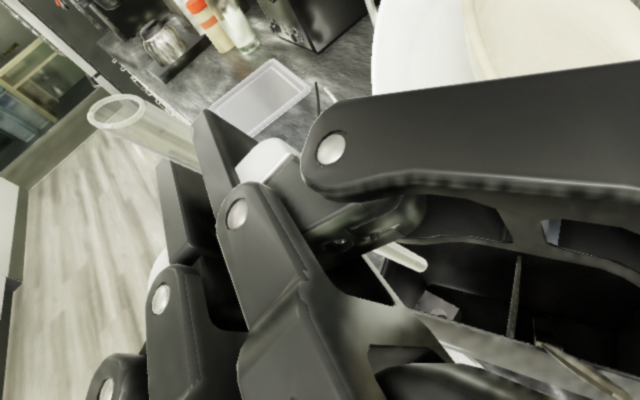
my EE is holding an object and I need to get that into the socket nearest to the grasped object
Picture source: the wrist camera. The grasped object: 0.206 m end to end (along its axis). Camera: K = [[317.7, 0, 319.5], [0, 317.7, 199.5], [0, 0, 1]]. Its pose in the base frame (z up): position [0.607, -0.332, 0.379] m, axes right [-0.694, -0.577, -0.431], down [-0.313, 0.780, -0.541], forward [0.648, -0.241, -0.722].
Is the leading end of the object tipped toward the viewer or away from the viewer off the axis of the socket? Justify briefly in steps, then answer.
Leading end at (420, 265)
50 mm back along its center line: (392, 250)
If it were straight, that would be at (402, 231)
The difference has a component of 10.9 px toward the viewer
At about 1.52 px/mm, that's 10.9 / 1.52 = 7.2 mm
Its rear end leans asin(7.2 / 50) = 8° that way, so its leading end points away from the viewer
Answer: Away
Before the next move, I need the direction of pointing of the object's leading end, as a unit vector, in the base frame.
[0.00, -0.26, -0.97]
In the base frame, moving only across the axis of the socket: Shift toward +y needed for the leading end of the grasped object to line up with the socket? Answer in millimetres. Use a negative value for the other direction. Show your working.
Move to the right ≈ -6.9 mm, along [-0.56, -0.83, 0.00]
Move away from the viewer ≈ -7.3 mm, along [0.83, -0.56, 0.00]
y: -6.9 × -0.83 + -7.3 × -0.56 = 9.8 mm
Answer: 9.8
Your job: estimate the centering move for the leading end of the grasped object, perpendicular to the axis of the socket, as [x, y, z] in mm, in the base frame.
[-2.3, 9.8, 0.0]
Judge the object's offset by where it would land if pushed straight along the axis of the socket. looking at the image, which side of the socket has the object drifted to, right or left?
right
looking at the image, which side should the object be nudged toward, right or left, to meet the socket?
left
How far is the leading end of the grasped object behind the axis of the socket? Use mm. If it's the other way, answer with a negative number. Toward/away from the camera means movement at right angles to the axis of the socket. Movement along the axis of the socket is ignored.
7.3
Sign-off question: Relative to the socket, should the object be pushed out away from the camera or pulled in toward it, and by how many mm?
In toward the camera, 7.3 mm
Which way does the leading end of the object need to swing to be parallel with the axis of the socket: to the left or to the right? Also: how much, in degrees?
12° left
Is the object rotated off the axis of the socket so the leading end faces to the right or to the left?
Right
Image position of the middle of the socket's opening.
(438, 316)
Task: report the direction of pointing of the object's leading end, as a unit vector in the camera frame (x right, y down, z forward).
[0.57, 0.32, 0.76]
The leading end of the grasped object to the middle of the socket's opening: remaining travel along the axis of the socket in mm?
Can't tell exactly from this far: probably 87 to 120 mm. A closer look would settle it.
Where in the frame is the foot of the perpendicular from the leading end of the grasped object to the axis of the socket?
(416, 278)
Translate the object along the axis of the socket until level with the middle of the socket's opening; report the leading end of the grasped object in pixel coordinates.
(441, 305)
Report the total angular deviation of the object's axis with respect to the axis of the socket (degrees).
15
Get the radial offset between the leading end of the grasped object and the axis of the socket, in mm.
10.1
